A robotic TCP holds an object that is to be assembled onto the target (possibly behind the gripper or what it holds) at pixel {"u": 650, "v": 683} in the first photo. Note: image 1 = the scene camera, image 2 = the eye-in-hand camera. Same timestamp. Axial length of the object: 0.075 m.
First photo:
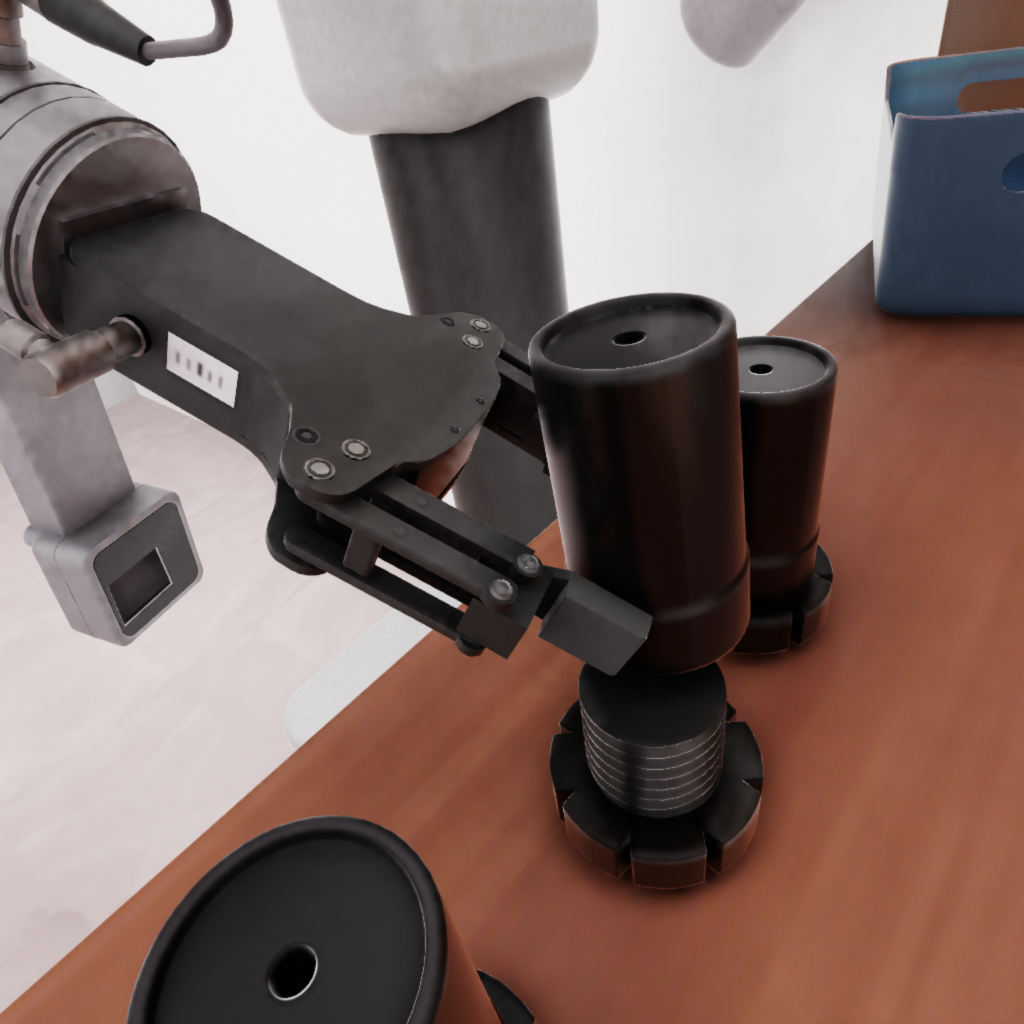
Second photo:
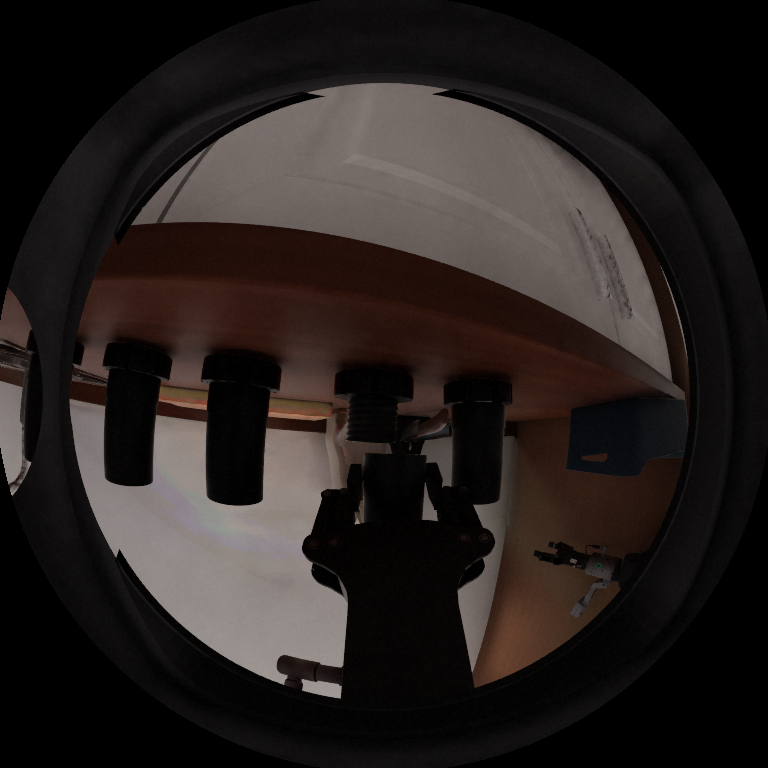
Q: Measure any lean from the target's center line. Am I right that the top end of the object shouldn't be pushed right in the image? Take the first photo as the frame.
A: No
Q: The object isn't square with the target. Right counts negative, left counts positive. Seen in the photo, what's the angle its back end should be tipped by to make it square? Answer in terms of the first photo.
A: -4.0°
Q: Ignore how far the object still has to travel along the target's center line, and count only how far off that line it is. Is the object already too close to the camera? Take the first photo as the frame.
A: No
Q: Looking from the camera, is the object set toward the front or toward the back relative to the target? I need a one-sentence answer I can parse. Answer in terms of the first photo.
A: It is set toward the back.
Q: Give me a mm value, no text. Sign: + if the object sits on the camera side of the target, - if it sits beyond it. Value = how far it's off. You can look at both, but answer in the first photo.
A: -17
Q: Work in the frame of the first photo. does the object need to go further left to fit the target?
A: yes
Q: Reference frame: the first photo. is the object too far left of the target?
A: no
